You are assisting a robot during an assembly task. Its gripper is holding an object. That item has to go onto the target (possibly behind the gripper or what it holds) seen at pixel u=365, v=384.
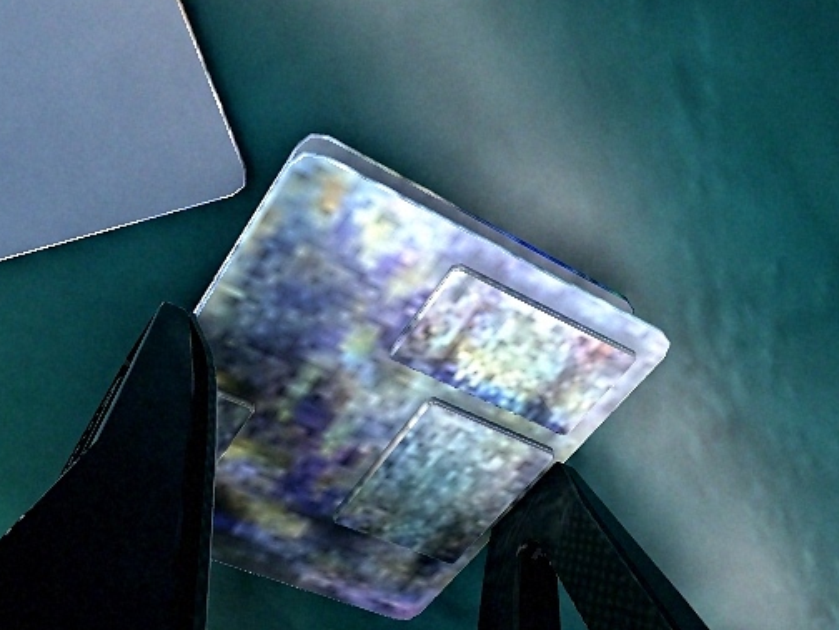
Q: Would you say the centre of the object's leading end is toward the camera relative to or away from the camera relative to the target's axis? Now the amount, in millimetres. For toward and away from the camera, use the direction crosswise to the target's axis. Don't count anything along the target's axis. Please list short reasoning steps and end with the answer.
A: Leading end at (365, 426), target at (365, 384)
Gap along the axis ≈ 13.6 mm
Pushed straight on, it lands at (360, 363)
Its miss has a component of 21.2 px toward the camera
Scale that way ≈ 5.05 px/mm
Offset = 21.2 / 5.05 = 4.2 mm
Final answer: toward, 4.2 mm

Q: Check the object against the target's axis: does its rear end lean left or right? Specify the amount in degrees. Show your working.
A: Leading end at (365, 426)
10 mm back along its center line: (372, 481)
If it were straight, that would be at (370, 480)
The difference has a component of 1.9 px right
At about 7.79 px/mm, that's 1.9 / 7.79 = 0.2 mm
Its rear end leans asin(0.2 / 10) = 1° that way, so its leading end points left
Final answer: right, 1 degree

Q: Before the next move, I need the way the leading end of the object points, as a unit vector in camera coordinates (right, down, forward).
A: [-0.08, -0.50, 0.86]

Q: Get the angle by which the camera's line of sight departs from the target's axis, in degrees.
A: 40 degrees

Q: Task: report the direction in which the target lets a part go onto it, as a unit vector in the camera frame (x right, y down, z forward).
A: [-0.05, -0.49, 0.87]

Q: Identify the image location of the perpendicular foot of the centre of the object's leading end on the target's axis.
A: (371, 448)

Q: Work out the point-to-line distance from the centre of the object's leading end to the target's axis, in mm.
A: 4.2 mm
